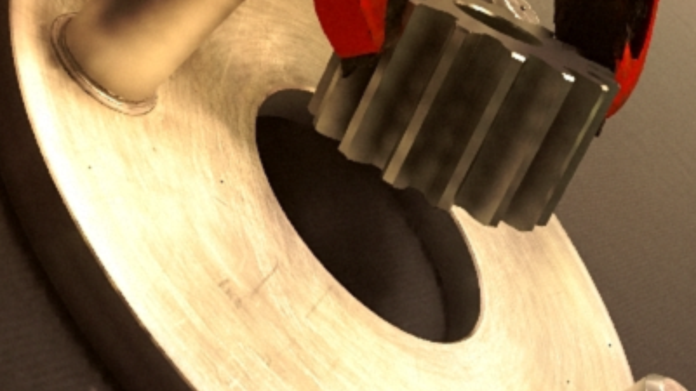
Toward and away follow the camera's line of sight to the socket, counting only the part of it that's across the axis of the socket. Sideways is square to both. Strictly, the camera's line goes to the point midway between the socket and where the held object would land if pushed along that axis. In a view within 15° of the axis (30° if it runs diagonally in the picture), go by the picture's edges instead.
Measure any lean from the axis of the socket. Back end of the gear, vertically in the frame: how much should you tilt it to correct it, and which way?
22.7°, down

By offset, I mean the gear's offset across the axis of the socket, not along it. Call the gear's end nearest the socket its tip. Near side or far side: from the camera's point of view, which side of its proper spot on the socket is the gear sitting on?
Far side

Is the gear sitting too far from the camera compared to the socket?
Yes
